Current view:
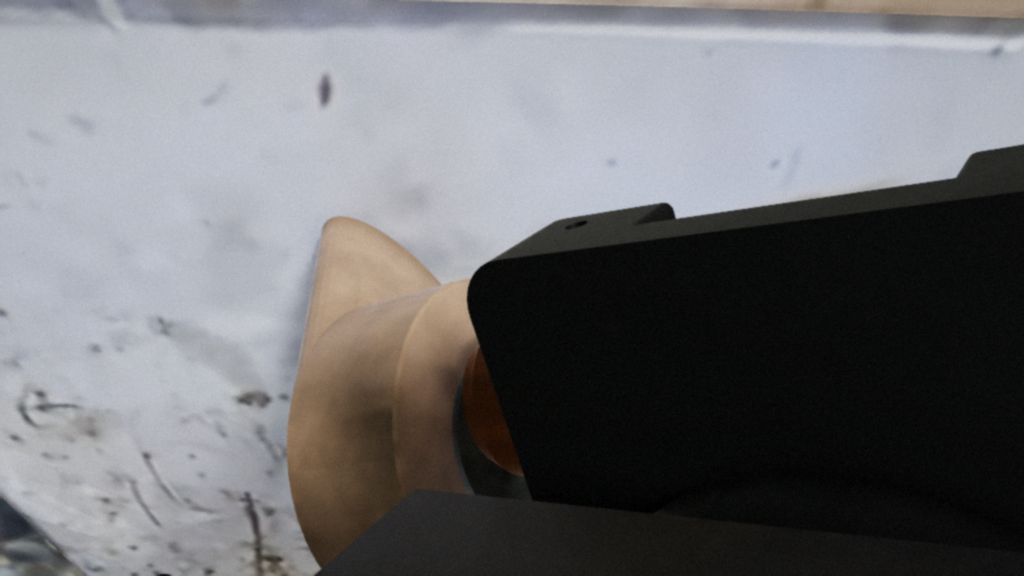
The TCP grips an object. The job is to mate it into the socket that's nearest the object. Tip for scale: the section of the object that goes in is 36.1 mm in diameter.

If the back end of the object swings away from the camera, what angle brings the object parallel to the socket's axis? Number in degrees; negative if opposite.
+1
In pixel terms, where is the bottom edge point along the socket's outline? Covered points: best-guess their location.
[515, 516]
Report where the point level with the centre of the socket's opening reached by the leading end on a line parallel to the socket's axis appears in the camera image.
[470, 406]
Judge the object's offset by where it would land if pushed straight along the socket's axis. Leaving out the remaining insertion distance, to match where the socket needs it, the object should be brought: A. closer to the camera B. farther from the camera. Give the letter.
B
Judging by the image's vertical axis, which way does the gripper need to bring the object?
Down
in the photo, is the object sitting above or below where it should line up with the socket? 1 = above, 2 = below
1
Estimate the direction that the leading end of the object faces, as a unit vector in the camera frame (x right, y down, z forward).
[-0.83, 0.19, 0.53]
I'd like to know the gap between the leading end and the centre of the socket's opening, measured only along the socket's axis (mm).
9 mm
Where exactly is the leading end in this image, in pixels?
[500, 401]
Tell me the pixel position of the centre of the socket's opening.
[503, 438]
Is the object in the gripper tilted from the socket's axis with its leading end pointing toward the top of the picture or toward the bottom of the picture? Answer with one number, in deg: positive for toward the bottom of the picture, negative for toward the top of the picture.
-1
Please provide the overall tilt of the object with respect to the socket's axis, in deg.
2 deg
